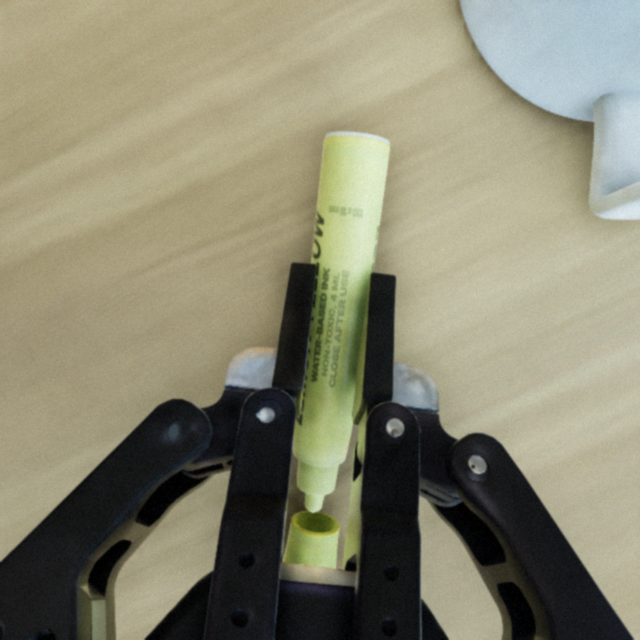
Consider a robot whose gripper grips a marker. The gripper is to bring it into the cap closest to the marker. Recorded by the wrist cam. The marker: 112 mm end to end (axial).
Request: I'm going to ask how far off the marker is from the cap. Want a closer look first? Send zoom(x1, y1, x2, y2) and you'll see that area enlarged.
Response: zoom(220, 420, 390, 590)
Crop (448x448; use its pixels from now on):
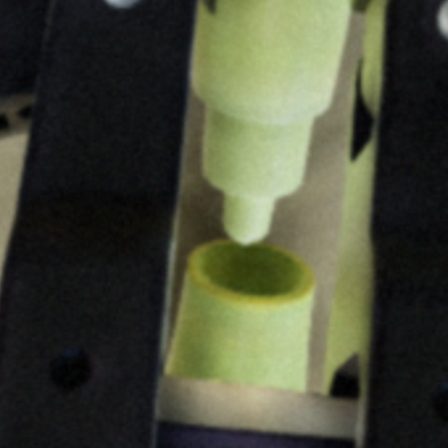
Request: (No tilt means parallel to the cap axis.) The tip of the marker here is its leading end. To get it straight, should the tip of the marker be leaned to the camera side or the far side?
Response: Lean it 4.4° to the camera side.
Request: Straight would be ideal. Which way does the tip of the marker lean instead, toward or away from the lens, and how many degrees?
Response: Away from the lens, 4.4°
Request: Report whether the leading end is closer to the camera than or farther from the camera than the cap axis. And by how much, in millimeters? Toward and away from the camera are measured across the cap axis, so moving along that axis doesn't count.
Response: 5 mm closer
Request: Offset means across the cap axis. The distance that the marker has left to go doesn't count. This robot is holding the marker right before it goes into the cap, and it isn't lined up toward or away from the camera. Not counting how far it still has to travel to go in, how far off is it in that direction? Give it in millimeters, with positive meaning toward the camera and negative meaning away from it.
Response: +5 mm
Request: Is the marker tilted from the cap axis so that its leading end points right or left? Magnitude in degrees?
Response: 1.1 degrees right
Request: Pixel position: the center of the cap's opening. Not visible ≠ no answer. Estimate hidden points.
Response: (251, 269)
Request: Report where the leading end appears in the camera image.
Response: (243, 244)
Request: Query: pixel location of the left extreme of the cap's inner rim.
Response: (199, 260)
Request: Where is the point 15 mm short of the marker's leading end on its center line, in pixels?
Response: (257, 125)
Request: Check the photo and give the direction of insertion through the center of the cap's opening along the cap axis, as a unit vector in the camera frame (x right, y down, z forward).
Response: [-0.14, 0.99, 0.08]
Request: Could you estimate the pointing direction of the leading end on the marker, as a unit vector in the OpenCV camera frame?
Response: [-0.11, 0.98, 0.16]
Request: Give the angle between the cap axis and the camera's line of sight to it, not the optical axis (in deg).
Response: 63.4
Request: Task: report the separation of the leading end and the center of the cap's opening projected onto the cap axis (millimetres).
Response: 5
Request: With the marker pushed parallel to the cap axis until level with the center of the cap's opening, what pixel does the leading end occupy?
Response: (237, 288)
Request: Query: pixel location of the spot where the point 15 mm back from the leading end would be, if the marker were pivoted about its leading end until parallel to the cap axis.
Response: (261, 122)
